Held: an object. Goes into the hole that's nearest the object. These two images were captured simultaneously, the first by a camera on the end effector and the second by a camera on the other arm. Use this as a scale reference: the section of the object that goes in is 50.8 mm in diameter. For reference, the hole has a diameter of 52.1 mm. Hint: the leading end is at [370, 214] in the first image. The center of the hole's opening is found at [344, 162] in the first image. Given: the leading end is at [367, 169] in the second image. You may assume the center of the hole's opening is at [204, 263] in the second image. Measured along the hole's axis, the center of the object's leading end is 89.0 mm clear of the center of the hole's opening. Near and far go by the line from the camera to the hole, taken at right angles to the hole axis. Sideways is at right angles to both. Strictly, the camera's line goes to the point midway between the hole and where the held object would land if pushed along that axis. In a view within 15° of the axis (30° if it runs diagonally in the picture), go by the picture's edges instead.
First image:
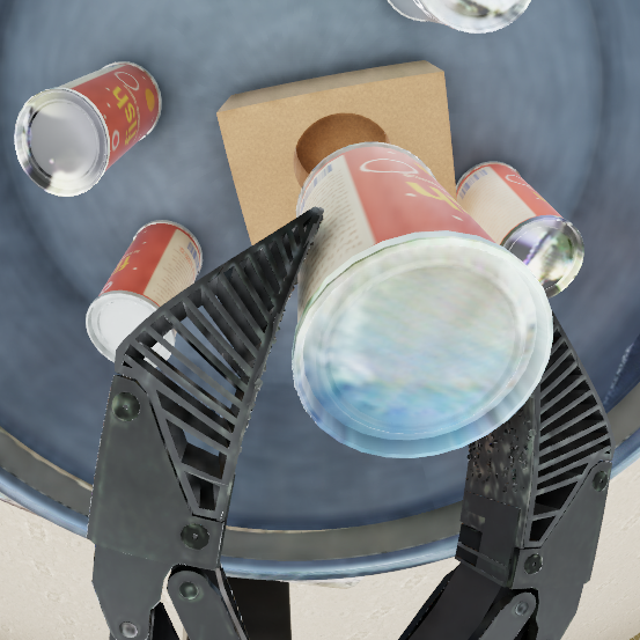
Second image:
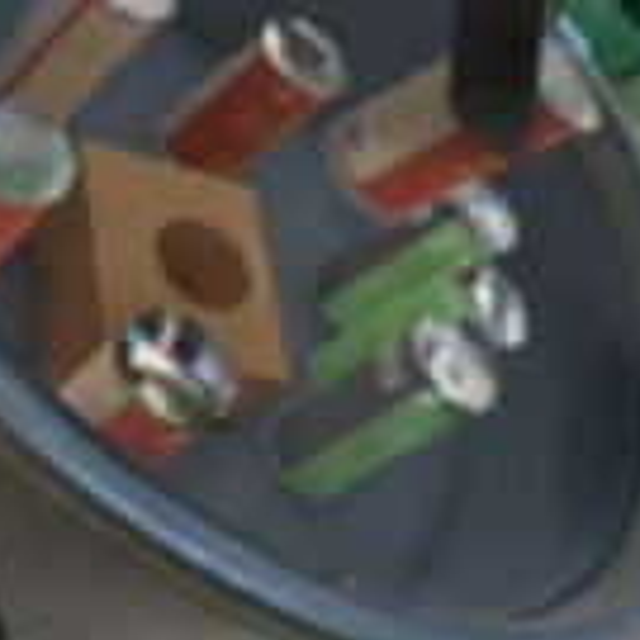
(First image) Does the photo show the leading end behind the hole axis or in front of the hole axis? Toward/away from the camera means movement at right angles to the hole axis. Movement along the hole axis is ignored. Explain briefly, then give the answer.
The first image: leading end at [370, 214], hole at [344, 162]
The second image: leading end at [367, 169], hole at [204, 263]
Let g be the gap along the axis, d the offset away from the first image's camera, and s the offset to the right in the first image
s ≈ 6.2 mm
In the first image it looks 19.2 mm out along the axis: 0.32 g + 0.95 d - 0.04 s = 19.2
In the second image it looks 72.3 mm out along the axis: 0.8 g - 0.44 d - 0.42 s = 72.3
Solving: g = 88.5 mm, d = -9.3 mm
=> in front

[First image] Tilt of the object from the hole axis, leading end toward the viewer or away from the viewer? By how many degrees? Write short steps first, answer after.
If it were straight, the object would be seen about 25° from end-on
It's seen about 20° from end-on
Its rear end leans 25 - 20 = 5° toward the viewer, so its leading end points away from the viewer
=> 5° away

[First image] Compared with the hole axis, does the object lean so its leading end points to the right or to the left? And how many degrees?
2° left

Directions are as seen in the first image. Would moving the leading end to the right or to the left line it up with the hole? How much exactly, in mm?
6.2 mm left
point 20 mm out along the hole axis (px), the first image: [346, 175]
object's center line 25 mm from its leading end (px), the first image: [380, 241]
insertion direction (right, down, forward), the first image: [-0.14, -0.44, 0.89]
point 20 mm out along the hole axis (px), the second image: [233, 239]
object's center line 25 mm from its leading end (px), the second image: [419, 141]
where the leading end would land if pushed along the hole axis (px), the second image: [223, 278]
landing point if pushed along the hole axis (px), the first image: [352, 142]

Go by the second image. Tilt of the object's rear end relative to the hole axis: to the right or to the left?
right

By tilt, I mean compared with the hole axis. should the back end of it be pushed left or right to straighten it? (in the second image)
left
